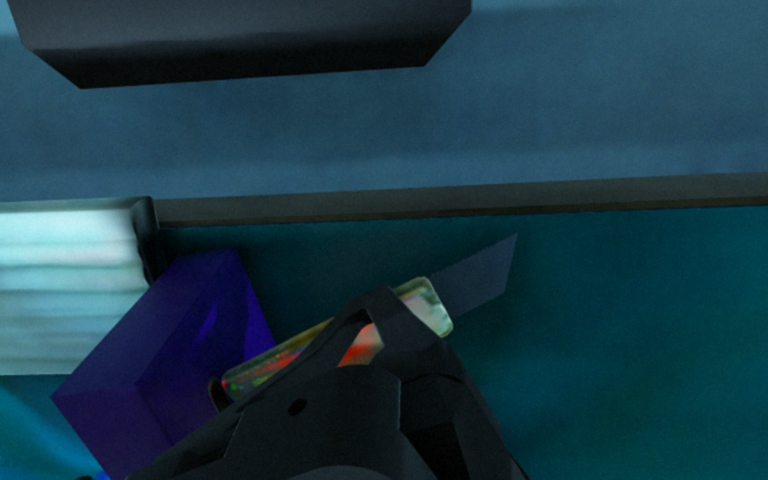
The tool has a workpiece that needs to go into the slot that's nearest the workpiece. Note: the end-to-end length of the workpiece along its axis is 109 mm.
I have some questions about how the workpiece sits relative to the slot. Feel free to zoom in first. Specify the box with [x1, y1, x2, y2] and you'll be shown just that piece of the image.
[160, 100, 540, 480]
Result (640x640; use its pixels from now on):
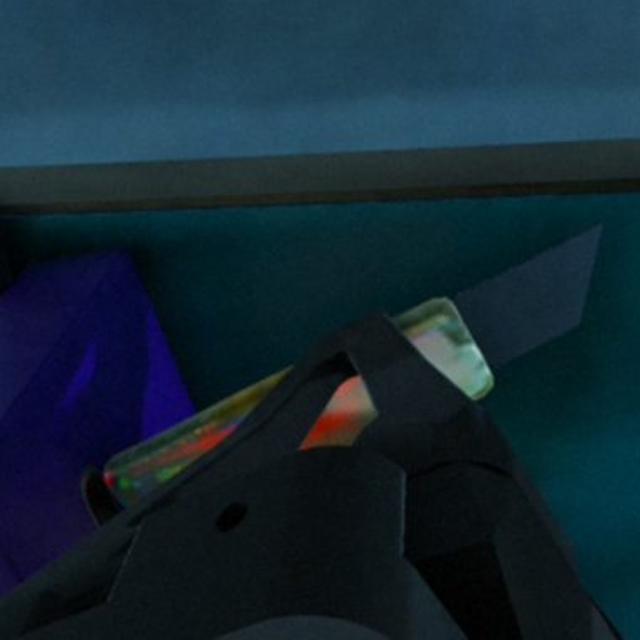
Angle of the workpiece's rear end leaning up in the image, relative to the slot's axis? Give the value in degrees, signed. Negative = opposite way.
17.1
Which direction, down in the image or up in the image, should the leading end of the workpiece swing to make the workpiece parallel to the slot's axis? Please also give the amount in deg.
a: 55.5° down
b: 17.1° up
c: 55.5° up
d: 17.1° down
b
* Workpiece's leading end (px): (134, 506)
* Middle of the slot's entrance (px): (111, 523)
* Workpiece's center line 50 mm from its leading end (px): (349, 400)
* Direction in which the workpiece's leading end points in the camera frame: [-0.89, 0.46, 0.10]
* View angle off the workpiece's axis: 61.2°
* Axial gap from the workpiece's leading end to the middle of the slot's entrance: 5.1 mm
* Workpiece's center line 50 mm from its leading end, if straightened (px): (372, 475)
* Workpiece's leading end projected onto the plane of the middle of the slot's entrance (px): (111, 509)
